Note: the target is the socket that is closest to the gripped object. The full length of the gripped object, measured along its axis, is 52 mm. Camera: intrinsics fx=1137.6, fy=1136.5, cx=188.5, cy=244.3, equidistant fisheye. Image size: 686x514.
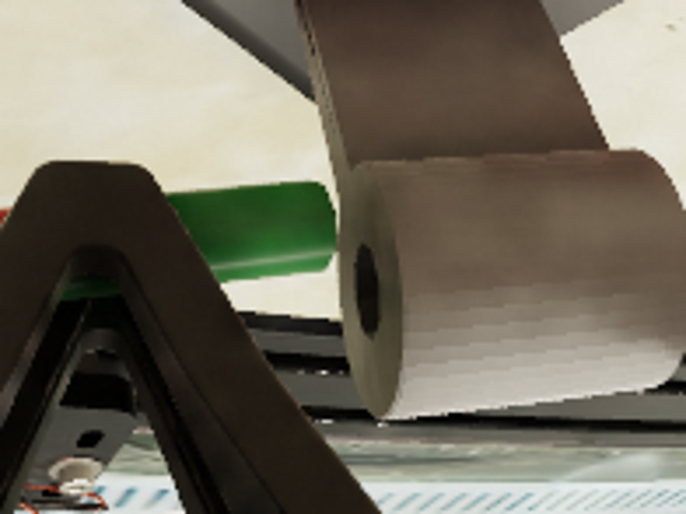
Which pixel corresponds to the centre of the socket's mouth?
(366, 291)
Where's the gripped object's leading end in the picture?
(322, 224)
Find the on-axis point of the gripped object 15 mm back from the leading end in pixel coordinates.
(217, 235)
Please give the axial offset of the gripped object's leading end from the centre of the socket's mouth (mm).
5.6 mm
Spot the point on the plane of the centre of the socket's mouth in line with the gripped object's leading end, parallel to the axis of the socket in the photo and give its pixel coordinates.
(361, 222)
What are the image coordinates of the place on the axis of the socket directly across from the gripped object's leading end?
(327, 295)
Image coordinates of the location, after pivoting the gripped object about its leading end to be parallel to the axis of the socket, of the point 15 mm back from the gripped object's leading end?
(213, 232)
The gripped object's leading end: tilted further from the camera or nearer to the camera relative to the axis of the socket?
Further
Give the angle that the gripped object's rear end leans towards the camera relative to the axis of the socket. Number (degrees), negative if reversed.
8.3
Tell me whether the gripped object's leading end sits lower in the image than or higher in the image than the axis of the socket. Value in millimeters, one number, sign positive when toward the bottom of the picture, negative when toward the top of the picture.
-9.6
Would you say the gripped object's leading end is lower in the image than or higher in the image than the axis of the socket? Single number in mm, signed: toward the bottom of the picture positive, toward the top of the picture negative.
-9.6
